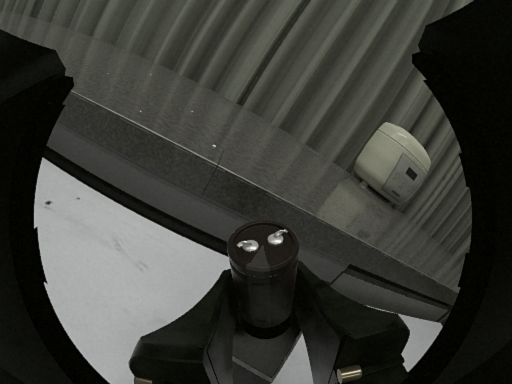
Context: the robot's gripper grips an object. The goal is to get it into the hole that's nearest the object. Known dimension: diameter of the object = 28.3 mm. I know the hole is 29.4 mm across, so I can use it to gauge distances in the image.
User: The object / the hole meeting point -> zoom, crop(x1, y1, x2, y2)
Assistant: crop(180, 210, 330, 360)
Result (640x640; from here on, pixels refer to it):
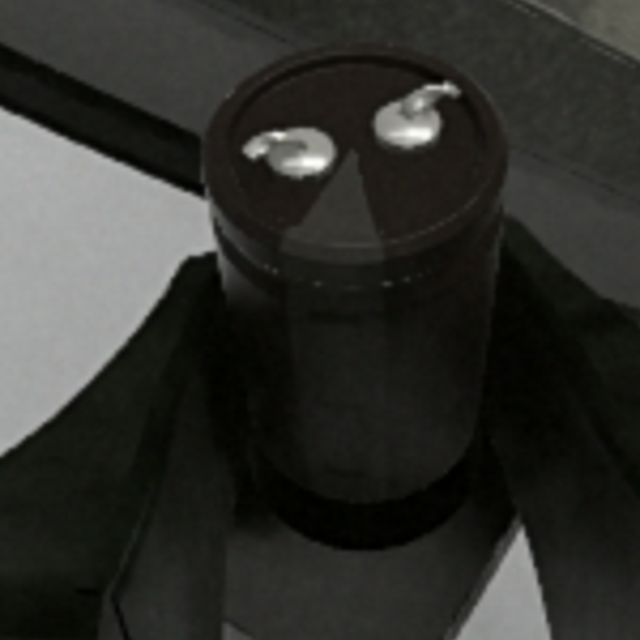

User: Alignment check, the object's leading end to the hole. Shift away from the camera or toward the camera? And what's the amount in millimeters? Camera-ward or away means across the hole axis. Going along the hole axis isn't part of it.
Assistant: 4.0 mm toward

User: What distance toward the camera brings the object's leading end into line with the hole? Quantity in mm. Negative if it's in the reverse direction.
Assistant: 4.0

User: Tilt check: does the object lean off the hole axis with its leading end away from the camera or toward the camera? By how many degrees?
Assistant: 7° toward

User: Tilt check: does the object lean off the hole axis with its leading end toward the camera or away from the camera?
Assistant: toward
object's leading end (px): [365, 407]
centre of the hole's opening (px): [365, 443]
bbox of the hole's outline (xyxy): [248, 343, 481, 551]
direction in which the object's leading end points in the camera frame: [0.05, 0.84, 0.53]
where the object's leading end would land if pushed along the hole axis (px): [365, 415]
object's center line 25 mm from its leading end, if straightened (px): [359, 316]
